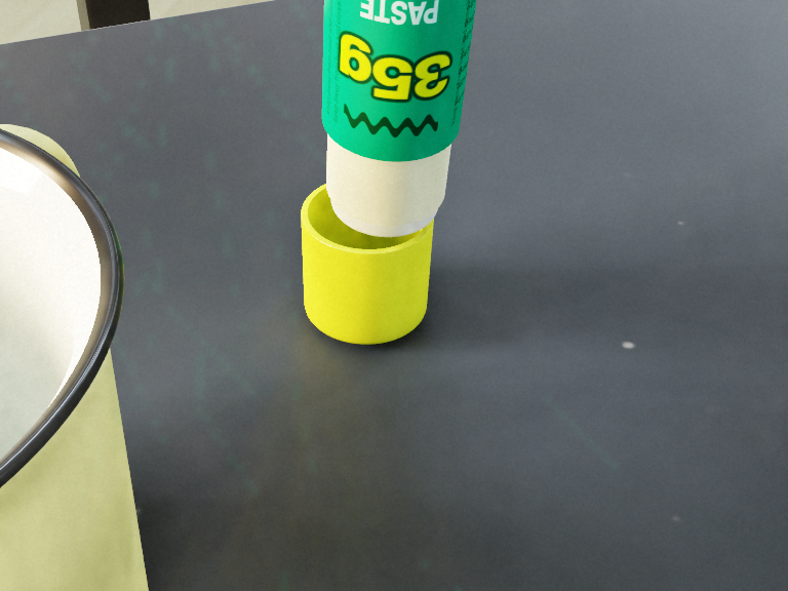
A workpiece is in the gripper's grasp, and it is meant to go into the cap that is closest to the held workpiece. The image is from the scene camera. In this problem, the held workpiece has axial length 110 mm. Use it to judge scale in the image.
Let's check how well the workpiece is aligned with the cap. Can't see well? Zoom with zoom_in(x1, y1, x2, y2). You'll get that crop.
zoom_in(250, 0, 640, 390)
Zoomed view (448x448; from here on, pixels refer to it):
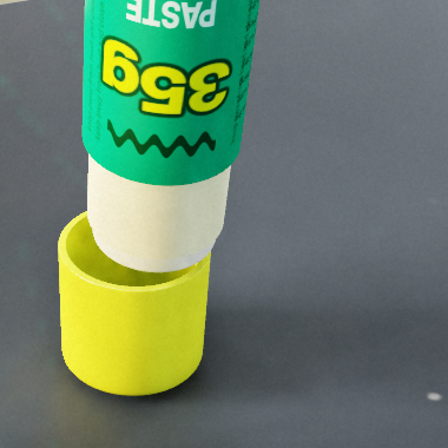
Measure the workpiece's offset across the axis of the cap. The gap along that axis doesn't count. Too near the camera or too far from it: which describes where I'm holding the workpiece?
Too far from it.
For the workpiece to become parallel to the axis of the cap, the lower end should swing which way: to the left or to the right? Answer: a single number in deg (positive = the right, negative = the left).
2
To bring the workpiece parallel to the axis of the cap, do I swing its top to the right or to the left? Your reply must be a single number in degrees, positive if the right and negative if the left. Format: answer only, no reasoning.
-2
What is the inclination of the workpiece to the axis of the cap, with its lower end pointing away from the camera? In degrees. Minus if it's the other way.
5
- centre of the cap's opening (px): x=134, y=244
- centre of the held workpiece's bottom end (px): x=154, y=233
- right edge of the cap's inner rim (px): x=203, y=246
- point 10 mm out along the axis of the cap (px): x=135, y=202
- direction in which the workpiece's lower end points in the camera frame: [-0.06, 0.70, 0.71]
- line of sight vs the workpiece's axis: 50 degrees
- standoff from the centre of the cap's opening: 2.0 mm
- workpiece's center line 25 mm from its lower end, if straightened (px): x=158, y=123
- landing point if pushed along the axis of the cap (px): x=154, y=241
